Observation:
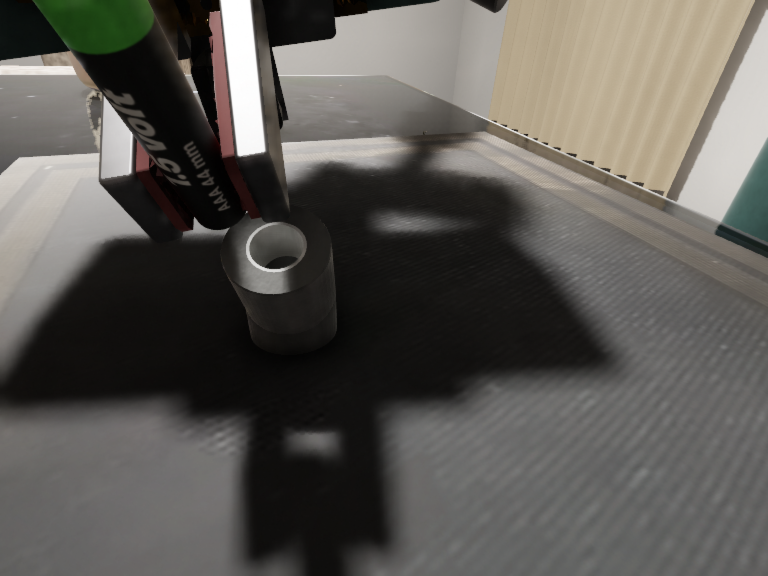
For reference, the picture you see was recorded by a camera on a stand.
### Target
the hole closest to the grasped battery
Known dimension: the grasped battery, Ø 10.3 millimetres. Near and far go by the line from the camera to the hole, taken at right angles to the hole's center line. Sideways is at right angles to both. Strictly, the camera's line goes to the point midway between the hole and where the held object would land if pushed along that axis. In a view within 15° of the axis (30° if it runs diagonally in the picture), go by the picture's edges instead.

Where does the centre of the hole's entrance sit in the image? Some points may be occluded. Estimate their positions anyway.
(276, 246)
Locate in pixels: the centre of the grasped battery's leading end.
(222, 209)
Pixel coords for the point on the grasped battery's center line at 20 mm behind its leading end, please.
(176, 135)
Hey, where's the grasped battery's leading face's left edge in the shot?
(196, 218)
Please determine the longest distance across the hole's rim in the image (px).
55
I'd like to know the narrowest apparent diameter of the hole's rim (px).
44
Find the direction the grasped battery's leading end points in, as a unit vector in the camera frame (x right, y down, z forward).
[-0.02, 0.39, 0.92]
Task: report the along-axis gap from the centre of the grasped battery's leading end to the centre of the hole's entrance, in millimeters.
14.3
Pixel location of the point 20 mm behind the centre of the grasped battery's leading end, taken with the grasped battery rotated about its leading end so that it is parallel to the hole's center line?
(185, 127)
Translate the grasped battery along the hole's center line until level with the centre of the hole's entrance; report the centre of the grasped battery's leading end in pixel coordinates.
(239, 249)
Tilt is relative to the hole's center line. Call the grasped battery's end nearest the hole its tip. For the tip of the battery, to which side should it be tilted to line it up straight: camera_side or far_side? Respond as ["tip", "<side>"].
["tip", "camera_side"]
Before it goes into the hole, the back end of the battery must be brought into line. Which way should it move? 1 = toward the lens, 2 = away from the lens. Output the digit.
2
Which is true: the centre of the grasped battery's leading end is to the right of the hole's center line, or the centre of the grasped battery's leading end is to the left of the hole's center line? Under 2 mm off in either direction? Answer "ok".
left
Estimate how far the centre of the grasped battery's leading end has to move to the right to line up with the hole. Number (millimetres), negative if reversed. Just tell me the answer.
7.9
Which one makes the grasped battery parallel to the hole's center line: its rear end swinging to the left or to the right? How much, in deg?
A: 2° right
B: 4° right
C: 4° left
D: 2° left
B
